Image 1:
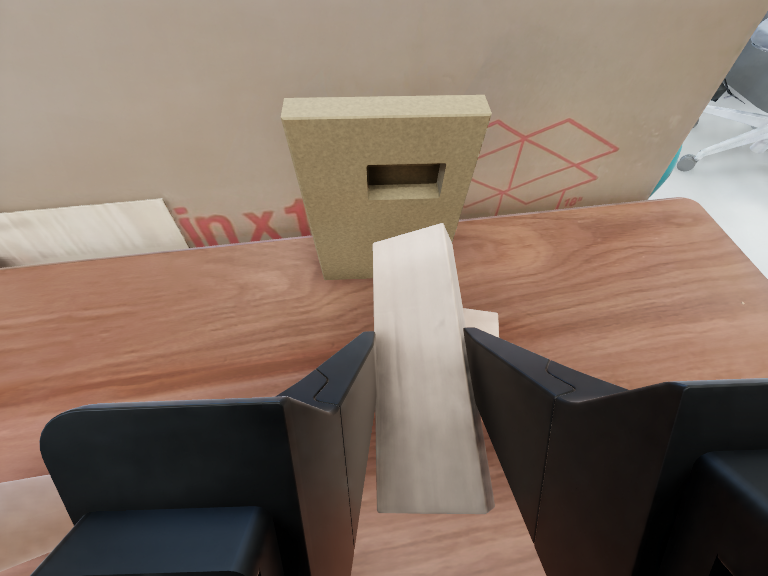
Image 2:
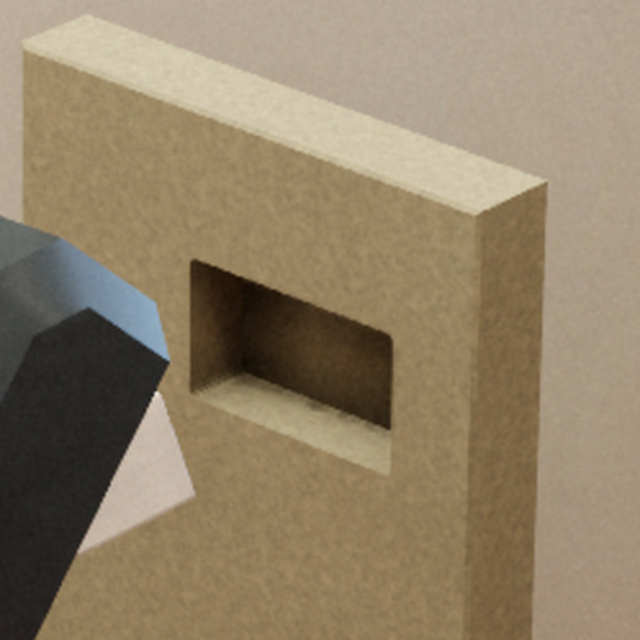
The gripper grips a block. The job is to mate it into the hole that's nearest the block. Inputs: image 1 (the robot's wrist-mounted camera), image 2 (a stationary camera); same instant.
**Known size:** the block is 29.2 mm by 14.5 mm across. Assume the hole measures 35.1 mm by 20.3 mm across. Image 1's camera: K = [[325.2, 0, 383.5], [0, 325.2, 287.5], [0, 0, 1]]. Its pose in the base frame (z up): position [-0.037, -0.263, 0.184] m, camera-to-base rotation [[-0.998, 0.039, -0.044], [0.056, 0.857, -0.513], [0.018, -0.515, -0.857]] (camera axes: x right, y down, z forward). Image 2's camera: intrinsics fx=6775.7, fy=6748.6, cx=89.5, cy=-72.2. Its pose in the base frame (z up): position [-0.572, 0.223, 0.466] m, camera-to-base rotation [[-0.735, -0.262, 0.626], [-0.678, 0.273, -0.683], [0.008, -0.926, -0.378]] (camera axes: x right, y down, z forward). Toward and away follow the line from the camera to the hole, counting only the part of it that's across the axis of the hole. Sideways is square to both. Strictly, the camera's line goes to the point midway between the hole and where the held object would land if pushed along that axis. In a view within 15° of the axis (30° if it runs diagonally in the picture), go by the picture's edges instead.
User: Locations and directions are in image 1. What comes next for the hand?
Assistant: Roll the block 24.5 degrees clockwise, as seen from its rear end. Then slide it straight in.
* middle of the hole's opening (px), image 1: (405, 182)
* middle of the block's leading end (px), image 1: (412, 242)
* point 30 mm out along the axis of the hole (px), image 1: (411, 233)
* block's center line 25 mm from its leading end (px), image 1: (417, 297)
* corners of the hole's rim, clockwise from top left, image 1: (366, 165), (446, 163), (439, 198), (367, 200)
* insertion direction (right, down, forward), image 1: [-0.06, -0.86, 0.51]
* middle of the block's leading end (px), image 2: (105, 452)
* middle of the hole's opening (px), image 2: (289, 366)
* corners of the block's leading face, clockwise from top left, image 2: (14, 409), (163, 389), (198, 497), (49, 514)
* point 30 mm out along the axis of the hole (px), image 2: (134, 440)
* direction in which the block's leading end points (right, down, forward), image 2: [0.70, -0.29, 0.65]
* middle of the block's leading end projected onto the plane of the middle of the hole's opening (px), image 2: (288, 365)
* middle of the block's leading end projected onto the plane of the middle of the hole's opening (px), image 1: (404, 182)
